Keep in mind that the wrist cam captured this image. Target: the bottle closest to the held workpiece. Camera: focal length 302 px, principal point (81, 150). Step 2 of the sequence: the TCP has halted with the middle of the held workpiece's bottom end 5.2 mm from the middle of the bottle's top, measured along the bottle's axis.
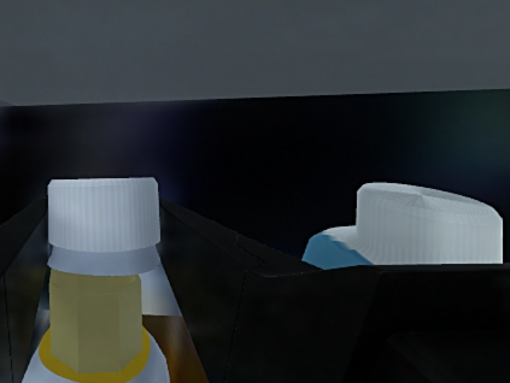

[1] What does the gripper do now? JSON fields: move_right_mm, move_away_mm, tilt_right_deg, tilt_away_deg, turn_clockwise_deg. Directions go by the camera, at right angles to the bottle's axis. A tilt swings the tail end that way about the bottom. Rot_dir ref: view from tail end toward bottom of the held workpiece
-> {"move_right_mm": -3.5, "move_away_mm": 0.3, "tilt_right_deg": 0, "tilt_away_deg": -8, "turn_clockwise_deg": 0}
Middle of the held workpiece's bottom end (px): (104, 258)
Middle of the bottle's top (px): (94, 273)
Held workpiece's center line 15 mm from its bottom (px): (103, 212)
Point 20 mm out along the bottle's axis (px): (93, 214)
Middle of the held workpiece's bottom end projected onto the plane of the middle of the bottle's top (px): (104, 273)
